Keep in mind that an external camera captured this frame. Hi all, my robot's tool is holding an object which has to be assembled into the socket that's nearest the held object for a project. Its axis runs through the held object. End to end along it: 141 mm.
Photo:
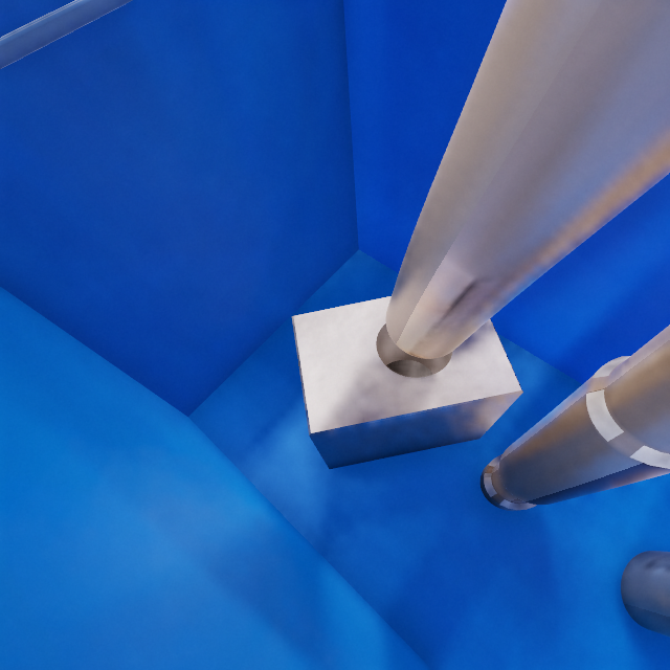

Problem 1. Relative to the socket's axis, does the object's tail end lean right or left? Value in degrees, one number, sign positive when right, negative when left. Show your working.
Lower end at (422, 324)
50 mm back along its center line: (515, 198)
If it were straight, that would be at (461, 134)
The difference has a component of 63.4 px right
At about 8.32 px/mm, that's 63.4 / 8.32 = 7.6 mm
Its tail end leans asin(7.6 / 50) = 9° that way, so its lower end points left
Answer: 9

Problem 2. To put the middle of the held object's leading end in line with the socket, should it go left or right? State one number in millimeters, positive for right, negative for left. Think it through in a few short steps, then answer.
Lower end at (422, 324), socket at (414, 344)
Gap along the axis ≈ 11.5 mm
Pushed straight in, it lands at (418, 346)
Its miss has a component of 4.6 px right
Scale that way ≈ 3.79 px/mm
Offset = 4.6 / 3.79 = 1.2 mm
Answer: -1.2

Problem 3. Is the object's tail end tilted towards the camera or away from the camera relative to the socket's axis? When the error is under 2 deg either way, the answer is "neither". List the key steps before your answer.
Lower end at (422, 324)
50 mm back along its center line: (515, 198)
If it were straight, that would be at (461, 134)
The difference has a component of 48.7 px towards the camera
At about 5.33 px/mm, that's 48.7 / 5.33 = 9.1 mm
Its tail end leans asin(9.1 / 50) = 10° that way, so its lower end points away from the camera
Answer: towards

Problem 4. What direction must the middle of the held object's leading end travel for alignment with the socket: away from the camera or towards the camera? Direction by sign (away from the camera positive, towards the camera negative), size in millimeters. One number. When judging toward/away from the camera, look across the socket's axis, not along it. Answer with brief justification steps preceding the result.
Lower end at (422, 324), socket at (414, 344)
Gap along the axis ≈ 11.5 mm
Pushed straight in, it lands at (418, 346)
Its miss has a component of 1.0 px towards the camera
Scale that way ≈ 3.28 px/mm
Offset = 1.0 / 3.28 = 0.3 mm
Answer: 0.3
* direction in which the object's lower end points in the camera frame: [-0.01, 0.28, 0.96]
